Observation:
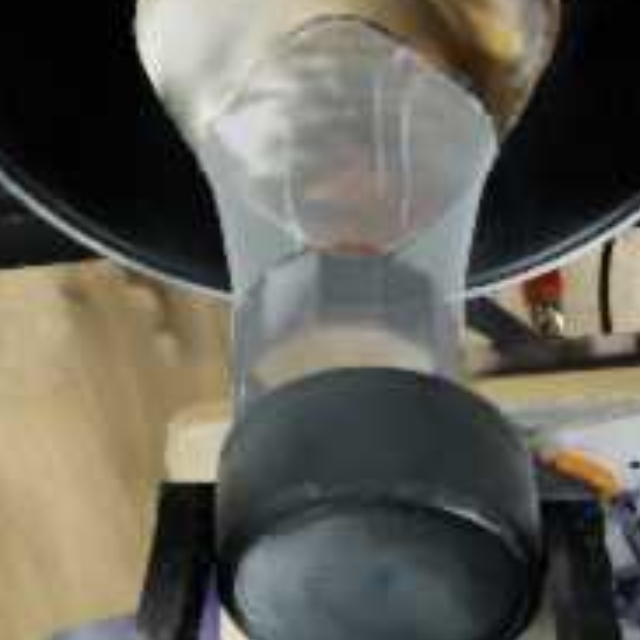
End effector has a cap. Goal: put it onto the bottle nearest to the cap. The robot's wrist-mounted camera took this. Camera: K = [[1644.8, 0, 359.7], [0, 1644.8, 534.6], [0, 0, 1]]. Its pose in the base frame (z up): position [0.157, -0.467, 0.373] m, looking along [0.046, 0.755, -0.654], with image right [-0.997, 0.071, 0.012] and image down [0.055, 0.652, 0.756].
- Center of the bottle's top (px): (346, 408)
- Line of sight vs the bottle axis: 45 deg
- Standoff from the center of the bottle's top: 32.2 mm
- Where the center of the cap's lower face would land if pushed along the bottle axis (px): (372, 304)
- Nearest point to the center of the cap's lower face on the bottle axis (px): (347, 577)
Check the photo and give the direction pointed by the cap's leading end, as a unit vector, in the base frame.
[0.00, -0.01, -1.00]
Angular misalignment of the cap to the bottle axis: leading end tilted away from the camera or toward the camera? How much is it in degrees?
Toward, 1 deg
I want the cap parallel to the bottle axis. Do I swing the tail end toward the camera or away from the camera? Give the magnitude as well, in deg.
Toward, 1 deg
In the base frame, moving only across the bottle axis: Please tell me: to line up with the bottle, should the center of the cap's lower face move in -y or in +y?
+y
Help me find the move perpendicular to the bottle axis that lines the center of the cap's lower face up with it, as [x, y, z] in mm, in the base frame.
[5.1, 19.9, 0.0]
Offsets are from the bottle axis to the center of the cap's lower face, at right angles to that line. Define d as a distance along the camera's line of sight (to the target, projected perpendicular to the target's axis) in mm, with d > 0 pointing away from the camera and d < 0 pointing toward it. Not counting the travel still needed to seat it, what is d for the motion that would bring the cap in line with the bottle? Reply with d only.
20.1
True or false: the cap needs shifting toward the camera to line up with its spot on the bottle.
False
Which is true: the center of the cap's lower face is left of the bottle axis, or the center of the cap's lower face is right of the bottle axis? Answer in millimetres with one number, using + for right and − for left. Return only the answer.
+3.9
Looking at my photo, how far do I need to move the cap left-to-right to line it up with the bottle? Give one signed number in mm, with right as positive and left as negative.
-3.9 mm
